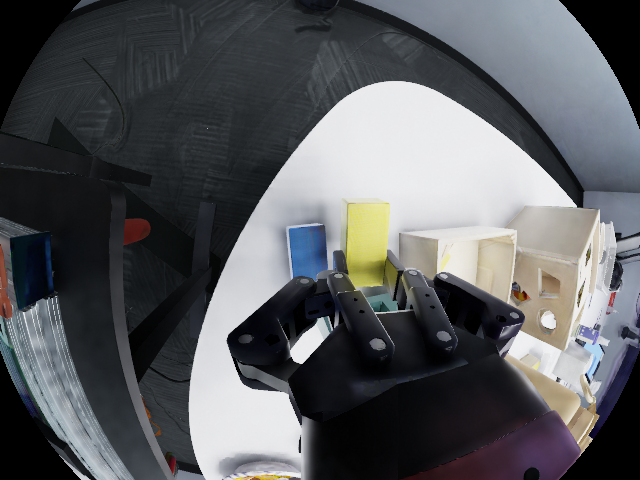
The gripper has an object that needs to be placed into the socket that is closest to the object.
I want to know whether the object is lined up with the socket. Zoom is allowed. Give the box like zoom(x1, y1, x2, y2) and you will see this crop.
zoom(250, 160, 460, 370)
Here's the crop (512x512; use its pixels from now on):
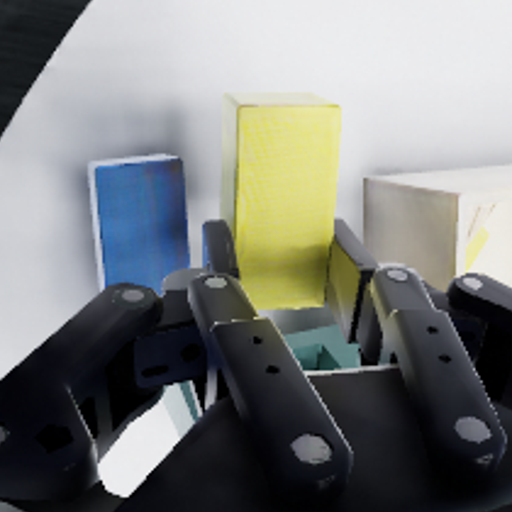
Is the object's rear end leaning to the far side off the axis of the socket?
Yes
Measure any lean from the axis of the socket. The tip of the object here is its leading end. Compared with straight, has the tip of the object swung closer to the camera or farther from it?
closer
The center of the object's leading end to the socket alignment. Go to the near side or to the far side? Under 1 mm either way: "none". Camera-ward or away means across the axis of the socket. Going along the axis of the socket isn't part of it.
Near side
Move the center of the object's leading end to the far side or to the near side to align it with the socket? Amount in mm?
3.0 mm to the near side
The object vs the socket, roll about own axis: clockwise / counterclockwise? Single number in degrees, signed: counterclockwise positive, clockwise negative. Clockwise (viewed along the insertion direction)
-10
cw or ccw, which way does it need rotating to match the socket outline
ccw
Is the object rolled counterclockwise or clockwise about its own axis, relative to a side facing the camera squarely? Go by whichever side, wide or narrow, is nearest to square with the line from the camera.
Counterclockwise
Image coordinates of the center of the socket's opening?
x=300, y=375
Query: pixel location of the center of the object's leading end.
x=269, y=289
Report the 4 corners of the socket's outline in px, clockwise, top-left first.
x=242, y=358, x=321, y=342, x=360, y=391, x=274, y=413
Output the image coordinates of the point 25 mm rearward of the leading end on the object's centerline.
x=273, y=213
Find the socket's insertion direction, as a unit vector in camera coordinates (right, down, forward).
[0.02, 0.93, 0.35]
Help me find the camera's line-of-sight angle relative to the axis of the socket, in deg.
52
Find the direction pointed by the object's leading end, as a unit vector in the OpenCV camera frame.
[0.01, 0.96, 0.30]
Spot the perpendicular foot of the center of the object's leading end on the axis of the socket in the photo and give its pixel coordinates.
x=309, y=297
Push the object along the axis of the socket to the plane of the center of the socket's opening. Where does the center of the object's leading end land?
x=263, y=366
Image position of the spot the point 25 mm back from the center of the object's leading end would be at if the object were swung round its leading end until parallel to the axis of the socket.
x=273, y=215
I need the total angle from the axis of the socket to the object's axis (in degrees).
4
